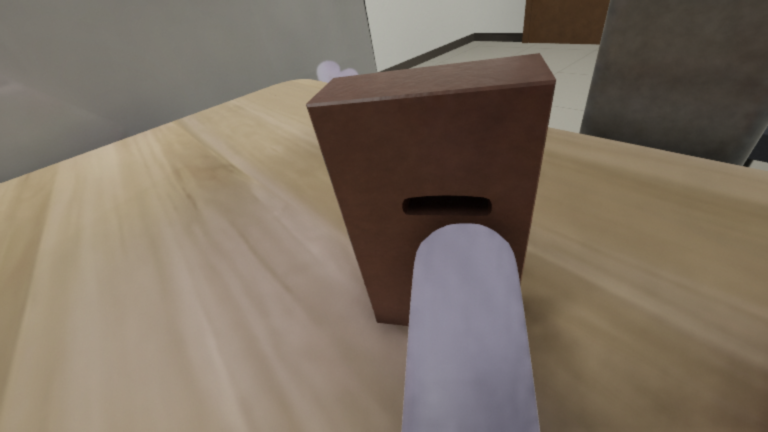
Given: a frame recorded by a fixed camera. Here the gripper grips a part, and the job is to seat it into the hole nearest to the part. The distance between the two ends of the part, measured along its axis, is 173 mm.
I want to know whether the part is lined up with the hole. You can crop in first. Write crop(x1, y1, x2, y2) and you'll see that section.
crop(270, 2, 700, 432)
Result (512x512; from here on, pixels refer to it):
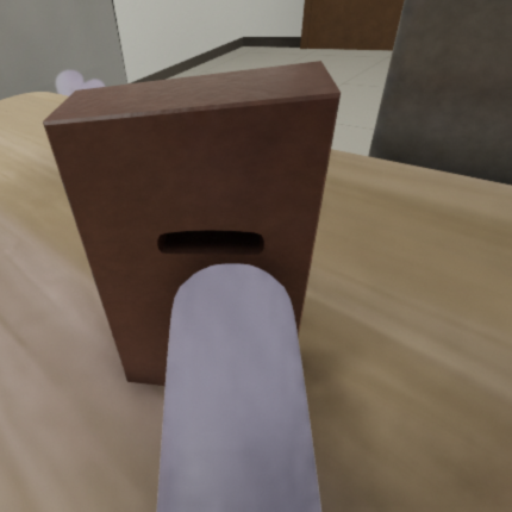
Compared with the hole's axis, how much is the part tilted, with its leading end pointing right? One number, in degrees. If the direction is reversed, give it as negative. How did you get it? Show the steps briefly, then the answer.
Leading end at (232, 266)
30 mm back along its center line: (229, 436)
If it were straight, that would be at (228, 427)
The difference has a component of 3.0 px right
At about 8.25 px/mm, that's 3.0 / 8.25 = 0.4 mm
Its rear end leans asin(0.4 / 30) = 1° that way, so its leading end points left
Final answer: -1
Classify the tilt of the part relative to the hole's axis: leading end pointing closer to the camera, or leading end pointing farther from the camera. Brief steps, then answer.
If it were straight, the part would be seen about 42° from end-on
It's seen about 47° from end-on
Its rear end leans 47 - 42 = 5° farther from the camera, so its leading end points closer to the camera
Final answer: closer
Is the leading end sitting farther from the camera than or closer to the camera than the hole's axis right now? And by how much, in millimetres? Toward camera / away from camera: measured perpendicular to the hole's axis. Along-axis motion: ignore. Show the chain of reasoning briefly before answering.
Leading end at (232, 266), hole at (208, 242)
Gap along the axis ≈ 13.4 mm
Pushed straight in, it lands at (233, 224)
Its miss has a component of 19.6 px closer to the camera
Scale that way ≈ 3.7 px/mm
Offset = 19.6 / 3.7 = 5.3 mm
Final answer: 5.3 mm closer
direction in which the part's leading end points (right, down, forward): [0.19, -0.71, 0.68]
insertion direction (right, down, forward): [0.21, -0.64, 0.74]
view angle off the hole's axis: 38 deg
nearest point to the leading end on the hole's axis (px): (204, 284)
